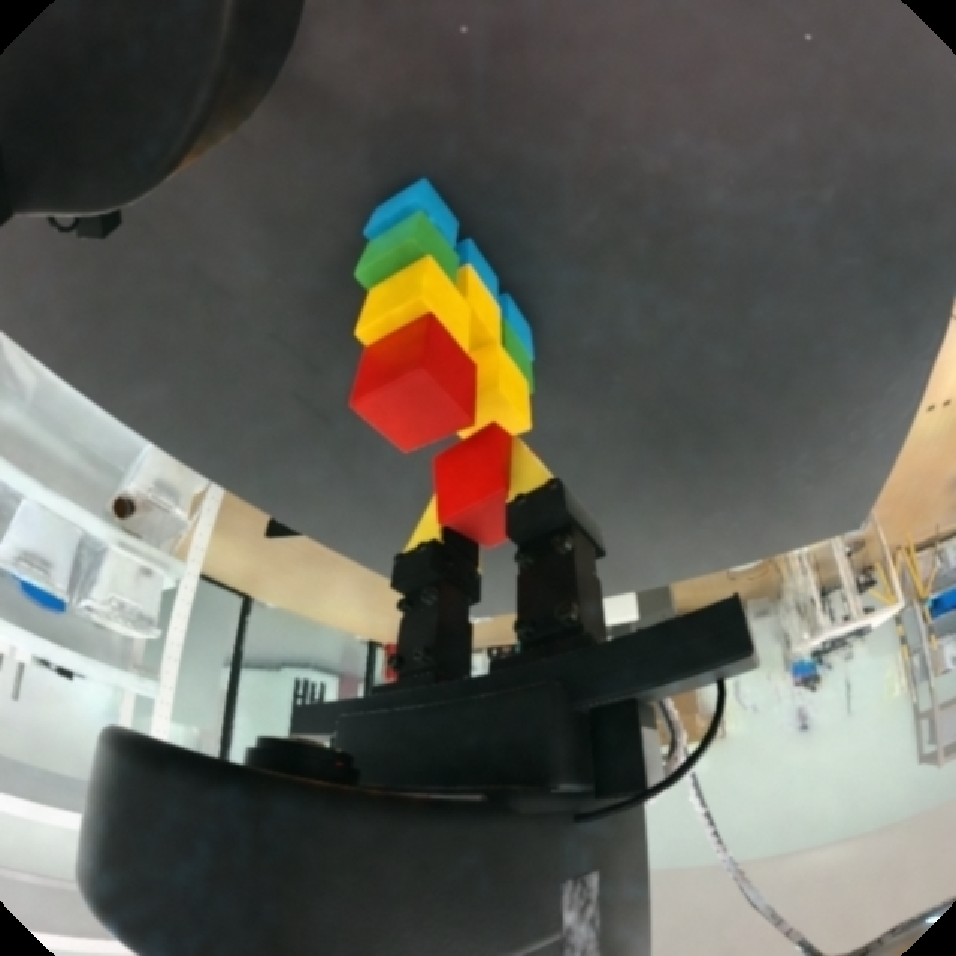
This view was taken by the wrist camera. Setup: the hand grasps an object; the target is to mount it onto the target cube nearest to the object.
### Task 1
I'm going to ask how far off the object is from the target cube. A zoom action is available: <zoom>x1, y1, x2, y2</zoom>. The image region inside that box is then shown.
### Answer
<zoom>340, 320, 590, 570</zoom>
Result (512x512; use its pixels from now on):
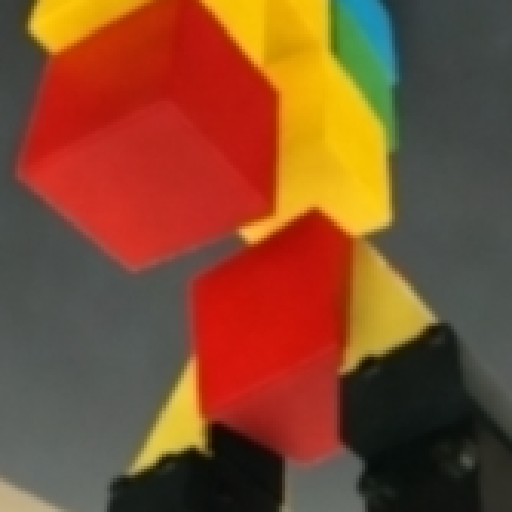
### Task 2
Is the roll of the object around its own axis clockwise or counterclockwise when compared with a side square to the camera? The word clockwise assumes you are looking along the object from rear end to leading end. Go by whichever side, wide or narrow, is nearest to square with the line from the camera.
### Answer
counterclockwise
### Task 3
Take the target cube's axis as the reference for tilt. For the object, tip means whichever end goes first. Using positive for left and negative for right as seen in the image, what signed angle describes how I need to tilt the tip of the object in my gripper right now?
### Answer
-7.0°
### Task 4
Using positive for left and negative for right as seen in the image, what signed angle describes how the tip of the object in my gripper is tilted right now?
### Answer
7.0°
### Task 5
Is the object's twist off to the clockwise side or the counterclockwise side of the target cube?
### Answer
counterclockwise
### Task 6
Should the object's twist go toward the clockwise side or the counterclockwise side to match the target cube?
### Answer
clockwise
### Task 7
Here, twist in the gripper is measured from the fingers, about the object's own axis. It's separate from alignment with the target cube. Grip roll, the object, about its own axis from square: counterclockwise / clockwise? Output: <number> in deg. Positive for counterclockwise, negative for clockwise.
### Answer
0.4
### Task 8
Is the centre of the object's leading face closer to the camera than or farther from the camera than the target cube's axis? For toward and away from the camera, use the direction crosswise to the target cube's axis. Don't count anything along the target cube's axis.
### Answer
closer
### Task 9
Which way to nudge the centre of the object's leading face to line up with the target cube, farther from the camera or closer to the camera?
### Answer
farther
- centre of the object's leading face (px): [299, 277]
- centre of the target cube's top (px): [296, 207]
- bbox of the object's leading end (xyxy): [187, 201, 407, 340]
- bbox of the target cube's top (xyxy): [194, 137, 394, 266]
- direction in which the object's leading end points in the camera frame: [-0.10, -0.82, 0.57]
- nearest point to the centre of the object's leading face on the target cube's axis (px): [295, 291]
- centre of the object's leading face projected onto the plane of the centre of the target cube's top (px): [300, 193]
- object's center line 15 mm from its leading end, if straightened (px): [299, 345]
